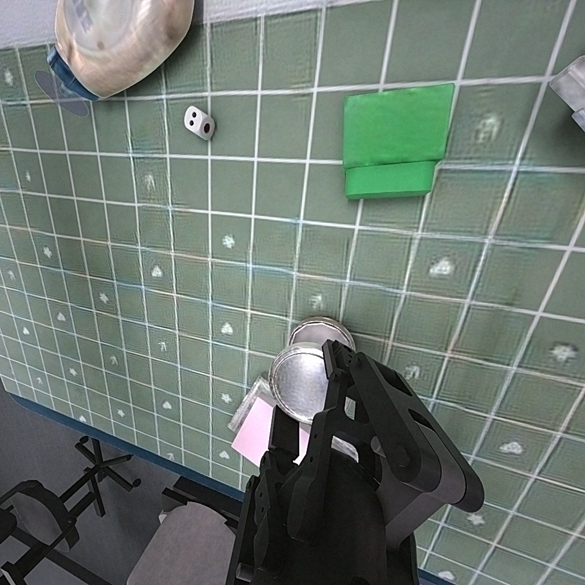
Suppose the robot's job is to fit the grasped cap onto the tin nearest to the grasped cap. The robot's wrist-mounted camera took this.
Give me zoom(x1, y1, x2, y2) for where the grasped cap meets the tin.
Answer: zoom(230, 280, 380, 430)
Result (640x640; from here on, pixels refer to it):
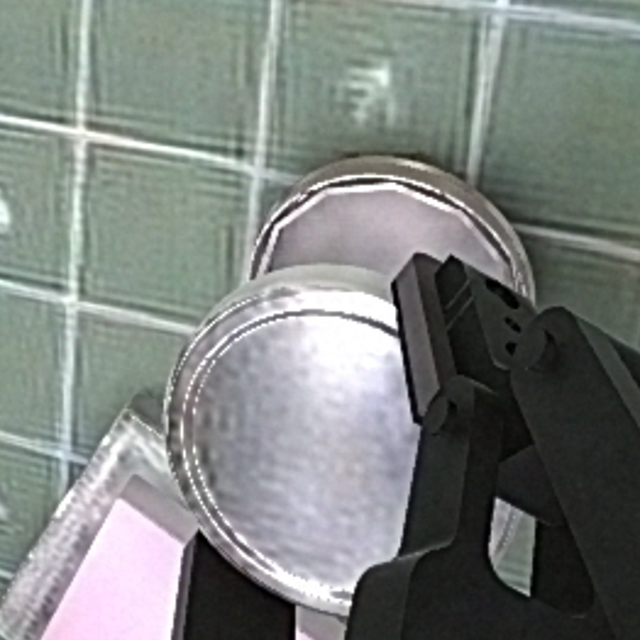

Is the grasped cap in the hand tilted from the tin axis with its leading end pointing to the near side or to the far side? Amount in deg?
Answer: Far side, 4 deg

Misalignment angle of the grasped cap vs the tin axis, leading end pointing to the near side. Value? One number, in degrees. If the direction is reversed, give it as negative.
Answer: -4

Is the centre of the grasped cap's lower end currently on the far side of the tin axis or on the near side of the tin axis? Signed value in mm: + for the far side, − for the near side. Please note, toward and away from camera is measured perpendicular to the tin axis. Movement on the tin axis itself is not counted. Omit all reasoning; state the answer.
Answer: +4.0

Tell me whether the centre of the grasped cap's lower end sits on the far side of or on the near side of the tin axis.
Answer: Far side

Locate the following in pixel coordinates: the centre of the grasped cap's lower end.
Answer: (343, 430)

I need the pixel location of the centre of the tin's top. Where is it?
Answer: (382, 306)

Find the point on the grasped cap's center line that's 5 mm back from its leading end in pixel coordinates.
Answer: (337, 445)

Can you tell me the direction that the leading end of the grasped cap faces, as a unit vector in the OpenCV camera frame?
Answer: [0.29, -0.18, 0.94]

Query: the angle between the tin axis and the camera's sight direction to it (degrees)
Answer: 31 deg

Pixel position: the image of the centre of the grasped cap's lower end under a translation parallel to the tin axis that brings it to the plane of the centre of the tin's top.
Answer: (379, 322)

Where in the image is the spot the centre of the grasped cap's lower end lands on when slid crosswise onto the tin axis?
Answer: (346, 412)
